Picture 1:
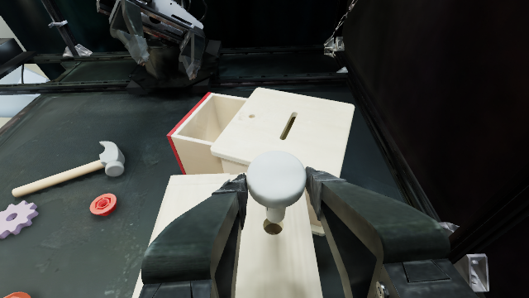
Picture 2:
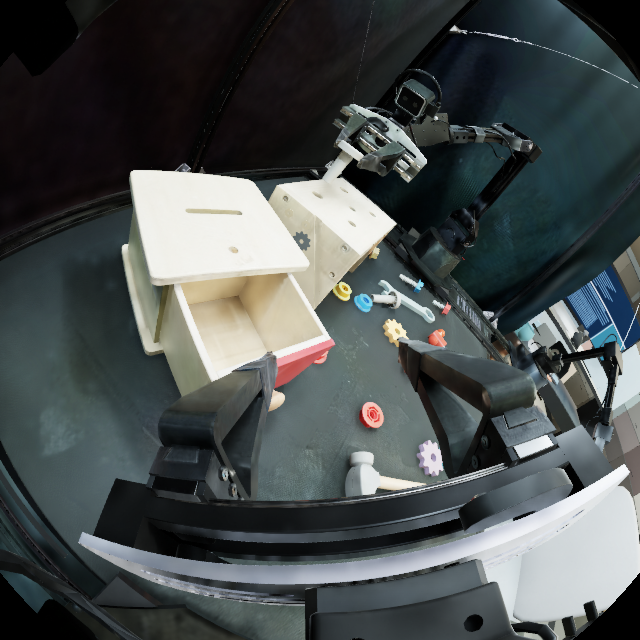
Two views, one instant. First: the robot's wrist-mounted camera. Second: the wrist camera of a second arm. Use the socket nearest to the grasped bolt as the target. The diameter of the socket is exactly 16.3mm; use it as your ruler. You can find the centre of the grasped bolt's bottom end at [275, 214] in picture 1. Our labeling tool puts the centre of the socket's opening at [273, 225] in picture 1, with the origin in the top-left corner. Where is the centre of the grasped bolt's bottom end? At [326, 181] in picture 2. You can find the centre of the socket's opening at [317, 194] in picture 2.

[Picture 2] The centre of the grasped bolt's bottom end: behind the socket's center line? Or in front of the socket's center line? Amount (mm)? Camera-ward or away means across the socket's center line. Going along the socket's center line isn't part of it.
behind, 3 mm

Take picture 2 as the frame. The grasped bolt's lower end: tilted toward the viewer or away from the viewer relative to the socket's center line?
toward

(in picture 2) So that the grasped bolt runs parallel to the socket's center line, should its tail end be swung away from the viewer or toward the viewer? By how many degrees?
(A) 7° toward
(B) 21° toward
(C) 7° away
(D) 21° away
A
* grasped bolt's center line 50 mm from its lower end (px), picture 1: [276, 178]
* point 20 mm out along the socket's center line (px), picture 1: [273, 211]
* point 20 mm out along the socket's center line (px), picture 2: [325, 182]
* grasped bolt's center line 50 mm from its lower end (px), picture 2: [350, 151]
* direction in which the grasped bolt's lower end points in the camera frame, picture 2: [-0.58, 0.62, 0.53]
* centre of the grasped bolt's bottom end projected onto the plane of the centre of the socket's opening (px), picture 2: [317, 193]
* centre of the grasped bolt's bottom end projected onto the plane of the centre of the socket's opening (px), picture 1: [275, 228]
